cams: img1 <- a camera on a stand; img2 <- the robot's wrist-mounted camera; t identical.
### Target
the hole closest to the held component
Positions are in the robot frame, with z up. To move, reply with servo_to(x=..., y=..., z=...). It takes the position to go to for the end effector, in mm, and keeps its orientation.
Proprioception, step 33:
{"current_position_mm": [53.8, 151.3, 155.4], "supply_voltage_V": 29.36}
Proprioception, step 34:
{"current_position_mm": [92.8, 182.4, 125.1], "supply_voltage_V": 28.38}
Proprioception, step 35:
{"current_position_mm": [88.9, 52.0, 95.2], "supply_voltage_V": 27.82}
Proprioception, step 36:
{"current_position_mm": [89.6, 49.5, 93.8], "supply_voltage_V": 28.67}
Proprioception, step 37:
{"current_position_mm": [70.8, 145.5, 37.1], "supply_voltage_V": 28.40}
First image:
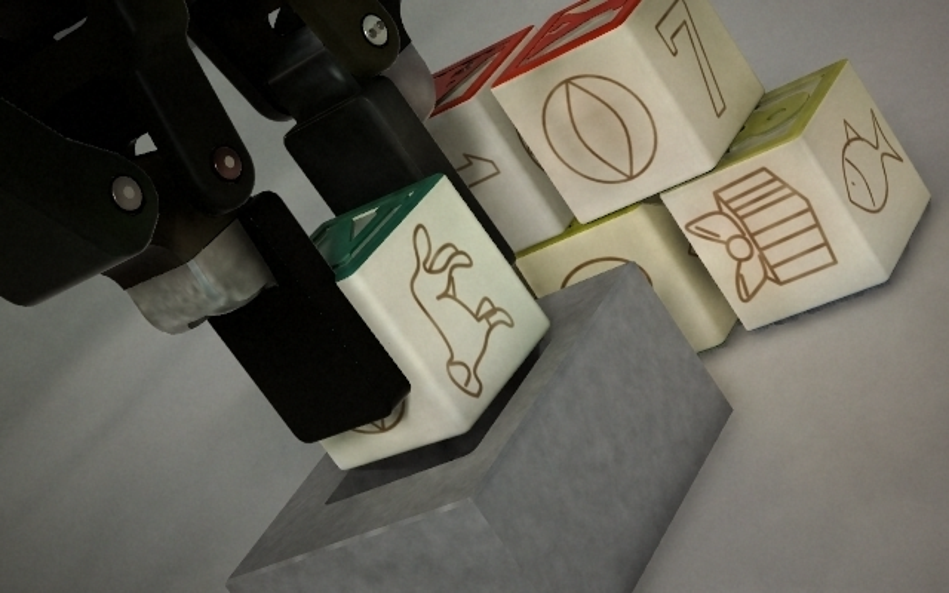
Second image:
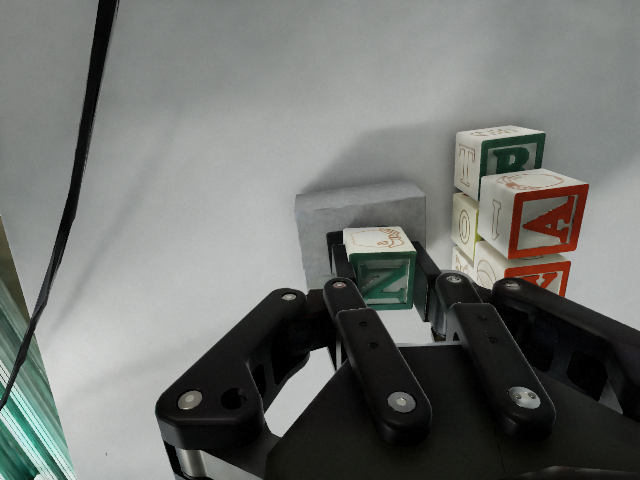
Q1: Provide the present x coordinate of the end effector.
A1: 70.8 mm
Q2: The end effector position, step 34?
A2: [92.8, 182.4, 125.1]
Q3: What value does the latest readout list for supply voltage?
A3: 28.40 V
